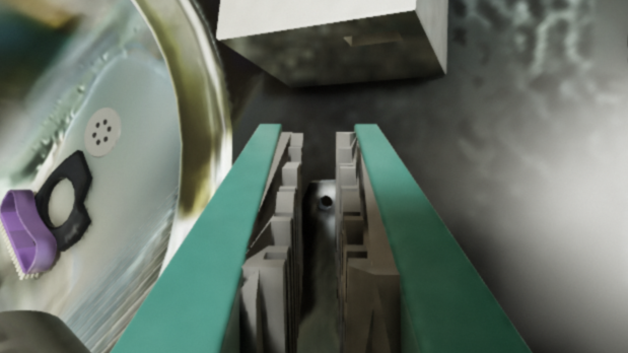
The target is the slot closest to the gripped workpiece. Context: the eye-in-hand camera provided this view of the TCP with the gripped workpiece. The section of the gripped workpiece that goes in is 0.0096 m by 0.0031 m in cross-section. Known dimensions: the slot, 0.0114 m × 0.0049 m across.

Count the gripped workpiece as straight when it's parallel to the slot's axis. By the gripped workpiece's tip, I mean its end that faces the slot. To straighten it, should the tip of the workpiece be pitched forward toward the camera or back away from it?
The tip should be pitched back away from the camera.

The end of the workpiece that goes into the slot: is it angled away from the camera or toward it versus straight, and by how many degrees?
Toward the camera, 14°

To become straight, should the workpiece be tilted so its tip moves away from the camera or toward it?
It should be tilted so its tip moves away from the camera.

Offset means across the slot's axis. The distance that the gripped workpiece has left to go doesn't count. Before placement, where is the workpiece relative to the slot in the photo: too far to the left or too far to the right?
It's too far to the left.

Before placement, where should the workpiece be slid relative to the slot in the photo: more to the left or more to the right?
It should be slid more to the right.

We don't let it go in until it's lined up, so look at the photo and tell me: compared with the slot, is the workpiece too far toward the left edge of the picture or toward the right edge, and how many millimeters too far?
Toward the left edge, 7 mm

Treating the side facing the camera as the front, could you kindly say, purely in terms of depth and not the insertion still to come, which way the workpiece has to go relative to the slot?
Toward the back

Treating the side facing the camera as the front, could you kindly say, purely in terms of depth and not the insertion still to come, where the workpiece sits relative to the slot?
In front of it

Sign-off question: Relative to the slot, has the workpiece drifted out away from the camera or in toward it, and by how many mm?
In toward the camera, 3 mm
